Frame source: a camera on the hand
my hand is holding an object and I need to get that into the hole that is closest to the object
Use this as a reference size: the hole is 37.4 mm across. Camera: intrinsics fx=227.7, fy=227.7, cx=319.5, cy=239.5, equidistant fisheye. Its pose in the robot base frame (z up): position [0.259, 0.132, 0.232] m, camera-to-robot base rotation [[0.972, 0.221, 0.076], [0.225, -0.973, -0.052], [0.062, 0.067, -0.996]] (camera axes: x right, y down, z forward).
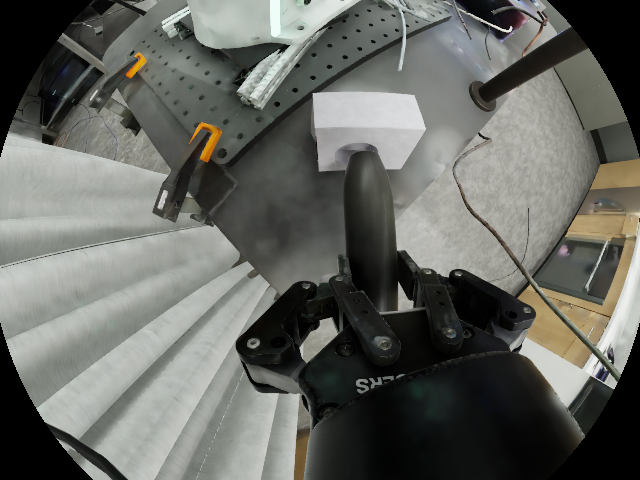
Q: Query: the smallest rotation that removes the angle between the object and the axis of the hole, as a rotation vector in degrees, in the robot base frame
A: [-6, -2, 0]

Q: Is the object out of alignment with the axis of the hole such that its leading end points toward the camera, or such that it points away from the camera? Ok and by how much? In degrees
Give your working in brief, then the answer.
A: If it were straight, the object would be seen about 61° from end-on
It's seen about 67° from end-on
Its rear end leans 67 - 61 = 6° away from the camera, so its leading end points toward the camera
So: Toward, 6°

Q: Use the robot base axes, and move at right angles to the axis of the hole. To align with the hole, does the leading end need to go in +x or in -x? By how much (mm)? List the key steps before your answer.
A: Move right ≈ -5.8 mm, along [0.91, 0.32, 0.27]
Move away from the camera ≈ 3.7 mm, along [0.33, -0.14, -0.94]
x: -5.8 × 0.91 + 3.7 × 0.33 = -4.1 mm
So: -x, 4.1 mm

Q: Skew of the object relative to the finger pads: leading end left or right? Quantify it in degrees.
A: Right, 1°

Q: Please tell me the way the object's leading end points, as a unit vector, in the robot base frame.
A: [-0.26, 0.96, -0.12]

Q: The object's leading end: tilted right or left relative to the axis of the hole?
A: Right

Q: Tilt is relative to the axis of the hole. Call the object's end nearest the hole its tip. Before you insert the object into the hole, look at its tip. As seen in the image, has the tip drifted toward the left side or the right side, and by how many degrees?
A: The right side, 2 degrees

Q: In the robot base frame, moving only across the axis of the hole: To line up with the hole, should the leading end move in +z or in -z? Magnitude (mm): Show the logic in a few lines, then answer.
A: Move right ≈ -5.8 mm, along [0.91, 0.32, 0.27]
Move away from the camera ≈ 3.7 mm, along [0.33, -0.14, -0.94]
z: -5.8 × 0.27 + 3.7 × -0.94 = -5.0 mm
So: -z, 5.0 mm

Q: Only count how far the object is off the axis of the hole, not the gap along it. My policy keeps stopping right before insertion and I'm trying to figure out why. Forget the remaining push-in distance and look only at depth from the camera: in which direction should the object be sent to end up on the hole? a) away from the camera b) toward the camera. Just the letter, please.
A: a
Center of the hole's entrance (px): (356, 154)
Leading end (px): (363, 156)
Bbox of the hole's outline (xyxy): [334, 142, 378, 165]
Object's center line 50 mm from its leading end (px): (369, 216)
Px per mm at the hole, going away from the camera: 0.6
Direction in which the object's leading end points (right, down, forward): [-0.04, -1.00, 0.05]
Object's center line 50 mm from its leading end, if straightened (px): (371, 215)
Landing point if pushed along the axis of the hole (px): (363, 151)
